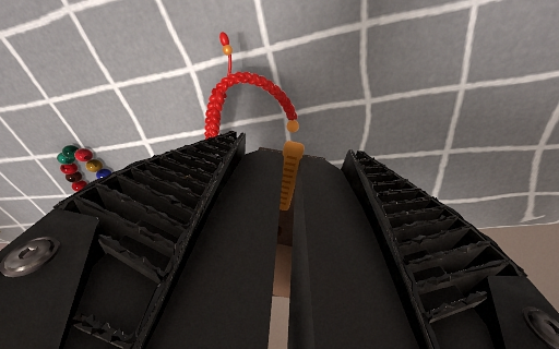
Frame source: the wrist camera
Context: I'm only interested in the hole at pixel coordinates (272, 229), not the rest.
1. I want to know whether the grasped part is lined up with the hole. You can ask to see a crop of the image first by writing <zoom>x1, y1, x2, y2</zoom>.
<zoom>240, 150, 350, 260</zoom>
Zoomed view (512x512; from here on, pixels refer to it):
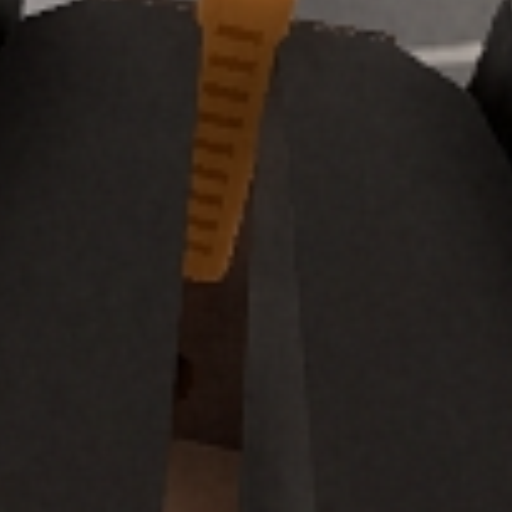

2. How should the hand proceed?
Tilt the grasped part's back end 4 degrees to the left, pivoting on its leading end. Move the grasped part 2.1 mm to the left and 10.2 mm nearer to the camera. Then slide it straight in.

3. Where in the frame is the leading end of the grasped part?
[186, 270]

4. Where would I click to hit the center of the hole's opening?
[147, 372]

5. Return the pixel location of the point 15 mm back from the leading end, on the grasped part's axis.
[216, 134]

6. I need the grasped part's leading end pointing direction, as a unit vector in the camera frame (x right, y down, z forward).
[-0.17, 0.83, 0.53]

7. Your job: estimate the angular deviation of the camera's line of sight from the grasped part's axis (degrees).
49 degrees

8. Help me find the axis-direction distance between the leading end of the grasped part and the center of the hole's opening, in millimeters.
2.7 mm

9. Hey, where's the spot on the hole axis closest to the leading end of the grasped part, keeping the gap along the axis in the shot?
[150, 349]

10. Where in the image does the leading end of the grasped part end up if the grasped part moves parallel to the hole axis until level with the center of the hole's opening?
[183, 292]
